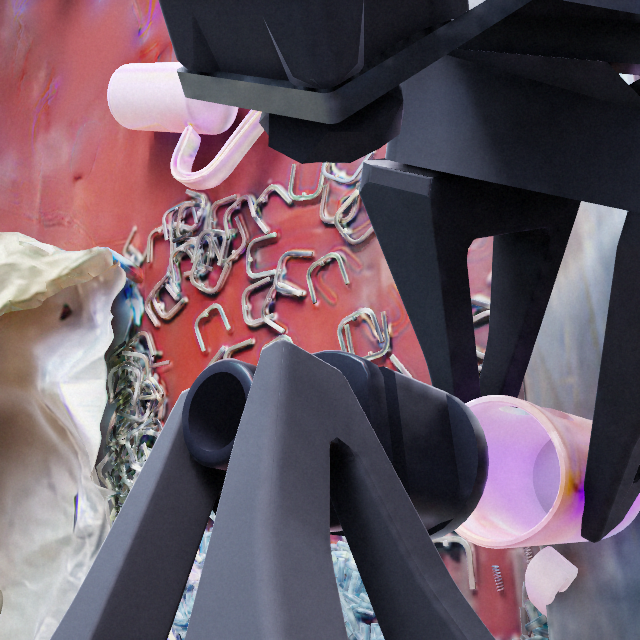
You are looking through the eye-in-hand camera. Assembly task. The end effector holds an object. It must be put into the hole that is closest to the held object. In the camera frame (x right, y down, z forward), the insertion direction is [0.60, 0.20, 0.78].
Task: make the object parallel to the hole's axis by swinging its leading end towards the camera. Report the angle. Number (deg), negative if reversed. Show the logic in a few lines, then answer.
If it were straight, the object would be seen about 29° from end-on
It's seen about 31° from end-on
Its tail end leans 31 - 29 = 2° farther from the camera, so its leading end points closer to the camera
=> -2
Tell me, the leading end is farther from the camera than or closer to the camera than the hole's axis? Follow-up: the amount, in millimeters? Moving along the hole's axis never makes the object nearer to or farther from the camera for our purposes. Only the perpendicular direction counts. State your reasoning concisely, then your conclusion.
Leading end at x=421, y=463, hole at x=492, y=469
Gap along the axis ≈ 25.7 mm
Pushed straight in, it lands at x=482, y=469
Its miss has a component of 10.1 px farther from the camera
Scale that way ≈ 4.51 px/mm
Offset = 10.1 / 4.51 = 2.2 mm
=> farther, 2.2 mm
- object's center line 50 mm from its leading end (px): x=230, y=414
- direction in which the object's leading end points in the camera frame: [0.61, 0.27, 0.75]
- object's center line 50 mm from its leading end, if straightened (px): x=233, y=443
